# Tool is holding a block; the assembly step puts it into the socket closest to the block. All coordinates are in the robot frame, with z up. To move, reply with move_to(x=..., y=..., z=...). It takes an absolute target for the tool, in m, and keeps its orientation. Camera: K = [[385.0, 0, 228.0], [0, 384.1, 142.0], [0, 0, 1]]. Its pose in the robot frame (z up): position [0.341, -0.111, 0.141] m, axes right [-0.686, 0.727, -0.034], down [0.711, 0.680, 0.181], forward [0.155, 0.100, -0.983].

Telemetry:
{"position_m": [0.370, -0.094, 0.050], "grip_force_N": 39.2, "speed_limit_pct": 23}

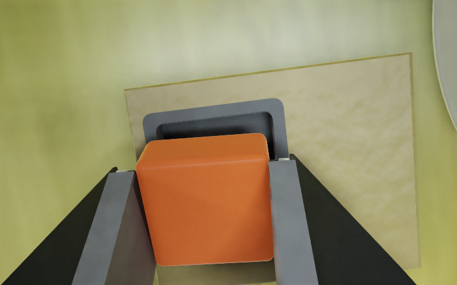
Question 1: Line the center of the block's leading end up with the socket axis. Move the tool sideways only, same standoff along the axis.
move_to(x=0.368, y=-0.093, z=0.050)
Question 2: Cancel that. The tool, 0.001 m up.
move_to(x=0.370, y=-0.094, z=0.051)
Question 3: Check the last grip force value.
39.2 N
